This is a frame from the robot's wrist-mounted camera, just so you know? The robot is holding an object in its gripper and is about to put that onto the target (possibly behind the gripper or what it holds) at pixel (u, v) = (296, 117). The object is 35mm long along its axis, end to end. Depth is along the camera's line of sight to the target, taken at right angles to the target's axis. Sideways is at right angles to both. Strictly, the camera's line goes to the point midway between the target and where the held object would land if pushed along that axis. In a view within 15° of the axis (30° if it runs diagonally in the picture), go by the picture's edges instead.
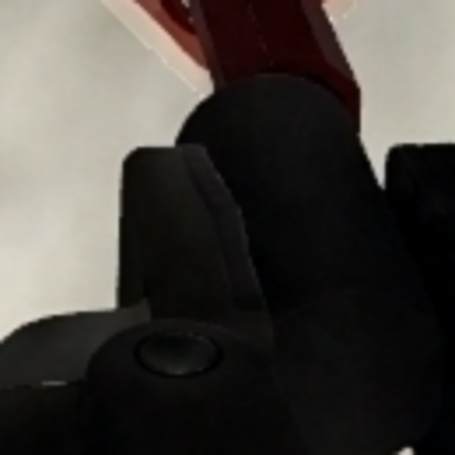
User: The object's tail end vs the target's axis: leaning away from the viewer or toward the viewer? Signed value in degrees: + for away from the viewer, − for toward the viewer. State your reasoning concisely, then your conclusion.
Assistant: If it were straight, the object would be seen about 33° from end-on
It's seen about 32° from end-on
Its tail end leans 33 - 32 = 1° toward the viewer, so its leading end points away from the viewer
So: -1
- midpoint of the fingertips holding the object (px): [288, 250]
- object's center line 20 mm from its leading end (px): [305, 278]
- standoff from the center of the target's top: 4.3 mm
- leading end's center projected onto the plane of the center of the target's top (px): [256, 130]
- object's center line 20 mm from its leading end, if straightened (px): [308, 281]
